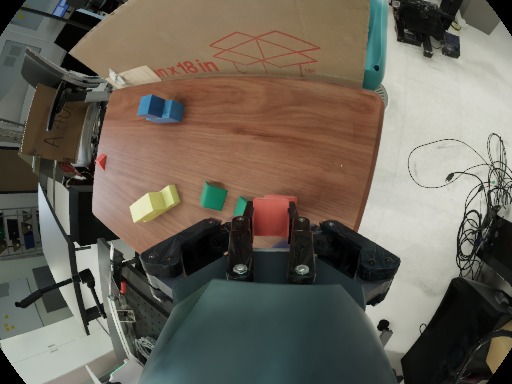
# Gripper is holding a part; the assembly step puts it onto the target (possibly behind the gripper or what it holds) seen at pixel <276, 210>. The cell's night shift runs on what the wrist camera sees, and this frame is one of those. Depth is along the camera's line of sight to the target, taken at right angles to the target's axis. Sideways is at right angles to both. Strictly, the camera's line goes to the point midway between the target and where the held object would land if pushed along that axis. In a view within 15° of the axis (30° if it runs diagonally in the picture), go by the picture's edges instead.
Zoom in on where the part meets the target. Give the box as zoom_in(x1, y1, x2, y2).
zoom_in(220, 170, 320, 270)
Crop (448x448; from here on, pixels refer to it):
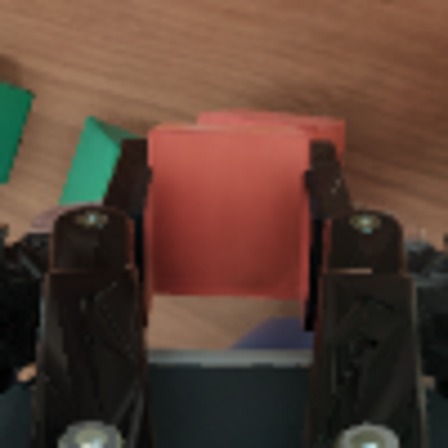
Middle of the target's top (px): x=251, y=183
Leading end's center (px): x=227, y=195
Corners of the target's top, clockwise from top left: x=197, y=112, x=319, y=126, x=306, y=255, x=187, y=236
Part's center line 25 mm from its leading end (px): x=228, y=214
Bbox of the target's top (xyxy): [187, 112, 319, 255]
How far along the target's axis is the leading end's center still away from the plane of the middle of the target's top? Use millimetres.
Hard to tell at this size: about 7 to 30 mm. A closer look would help.
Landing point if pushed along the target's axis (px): x=259, y=183
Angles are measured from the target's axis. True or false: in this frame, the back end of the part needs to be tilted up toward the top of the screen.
True
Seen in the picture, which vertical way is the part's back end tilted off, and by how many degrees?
Down, 7.4°
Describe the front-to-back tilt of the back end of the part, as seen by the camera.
Leaning toward the camera
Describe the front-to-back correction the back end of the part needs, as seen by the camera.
Leaning away from the camera
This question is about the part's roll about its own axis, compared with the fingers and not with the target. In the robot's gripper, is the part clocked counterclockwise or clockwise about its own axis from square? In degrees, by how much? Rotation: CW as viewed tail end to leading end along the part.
Clockwise, 1.1 degrees
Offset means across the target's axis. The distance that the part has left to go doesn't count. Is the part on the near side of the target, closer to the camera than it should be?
Yes
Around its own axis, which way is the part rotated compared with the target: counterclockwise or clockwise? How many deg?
Counterclockwise, 3.5 degrees
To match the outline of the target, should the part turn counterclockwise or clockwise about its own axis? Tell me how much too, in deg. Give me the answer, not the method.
Clockwise, 3.5 degrees
